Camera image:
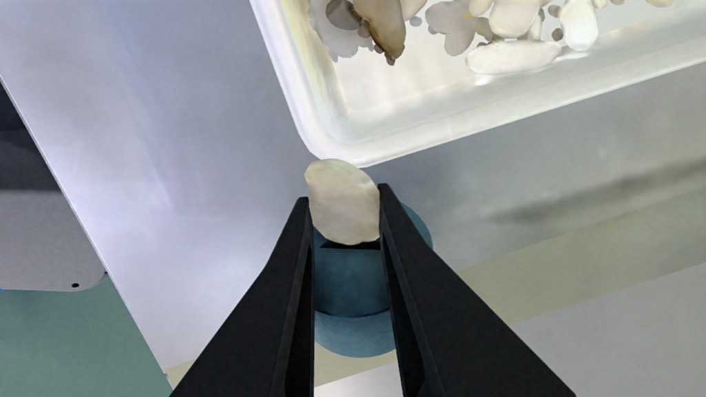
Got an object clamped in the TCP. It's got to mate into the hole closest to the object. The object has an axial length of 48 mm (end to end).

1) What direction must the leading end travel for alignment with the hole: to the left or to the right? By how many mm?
0.0 mm
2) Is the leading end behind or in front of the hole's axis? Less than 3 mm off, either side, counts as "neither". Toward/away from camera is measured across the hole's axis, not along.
neither
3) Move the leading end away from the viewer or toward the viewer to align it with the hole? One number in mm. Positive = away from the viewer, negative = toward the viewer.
0.0
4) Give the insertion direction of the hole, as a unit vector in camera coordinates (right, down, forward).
[0.10, 0.70, 0.70]
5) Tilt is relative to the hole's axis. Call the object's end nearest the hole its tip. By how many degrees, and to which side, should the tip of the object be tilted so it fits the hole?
4° to the left
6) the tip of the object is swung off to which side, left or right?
right
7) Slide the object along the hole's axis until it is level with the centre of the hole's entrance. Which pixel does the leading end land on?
[355, 244]
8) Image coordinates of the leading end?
[354, 242]
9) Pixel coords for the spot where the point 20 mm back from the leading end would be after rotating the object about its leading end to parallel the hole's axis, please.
[349, 206]
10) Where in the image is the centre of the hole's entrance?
[355, 245]
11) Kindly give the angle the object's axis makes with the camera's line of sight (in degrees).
30
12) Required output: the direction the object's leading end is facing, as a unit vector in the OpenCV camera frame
[0.15, 0.58, 0.80]
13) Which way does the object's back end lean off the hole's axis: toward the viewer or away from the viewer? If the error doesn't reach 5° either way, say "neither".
Toward
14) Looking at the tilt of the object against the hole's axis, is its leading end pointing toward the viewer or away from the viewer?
Away
